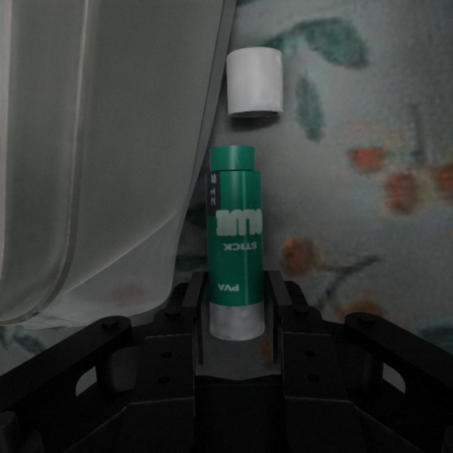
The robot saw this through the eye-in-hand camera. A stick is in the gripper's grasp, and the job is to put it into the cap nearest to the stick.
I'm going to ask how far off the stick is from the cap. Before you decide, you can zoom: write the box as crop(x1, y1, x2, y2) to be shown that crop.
crop(120, 100, 360, 340)
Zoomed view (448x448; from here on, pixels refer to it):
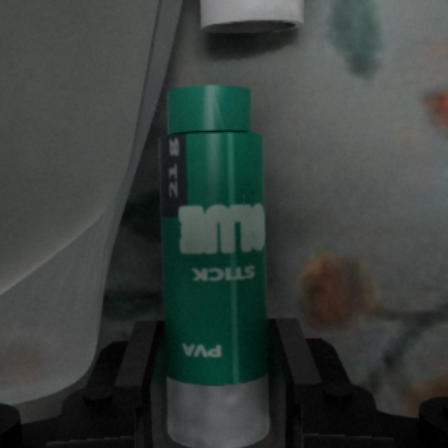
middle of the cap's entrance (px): (252, 27)
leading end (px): (209, 91)
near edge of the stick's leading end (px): (207, 84)
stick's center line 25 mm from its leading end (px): (212, 201)
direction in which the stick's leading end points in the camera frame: [-0.03, -1.00, -0.06]
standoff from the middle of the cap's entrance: 14.9 mm
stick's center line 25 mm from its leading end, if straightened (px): (212, 200)
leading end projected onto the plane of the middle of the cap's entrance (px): (207, 23)
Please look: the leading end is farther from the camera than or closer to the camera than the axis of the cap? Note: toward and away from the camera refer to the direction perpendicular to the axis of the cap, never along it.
closer
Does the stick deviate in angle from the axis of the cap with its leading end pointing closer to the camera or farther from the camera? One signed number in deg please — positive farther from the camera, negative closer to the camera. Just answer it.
7
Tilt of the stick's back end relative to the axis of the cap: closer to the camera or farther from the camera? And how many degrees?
7 deg closer
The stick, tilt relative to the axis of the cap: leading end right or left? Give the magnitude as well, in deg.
0 deg
